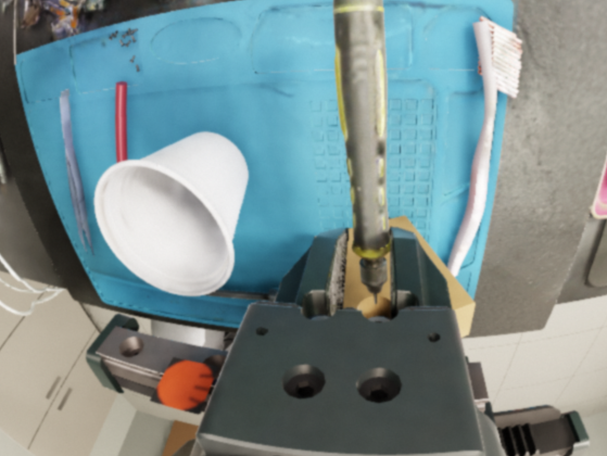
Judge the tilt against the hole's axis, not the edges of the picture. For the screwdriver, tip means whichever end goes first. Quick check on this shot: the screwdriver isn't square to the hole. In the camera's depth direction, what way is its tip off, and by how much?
Toward the camera, 8°

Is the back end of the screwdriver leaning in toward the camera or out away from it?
away

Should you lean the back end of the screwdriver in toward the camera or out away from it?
toward
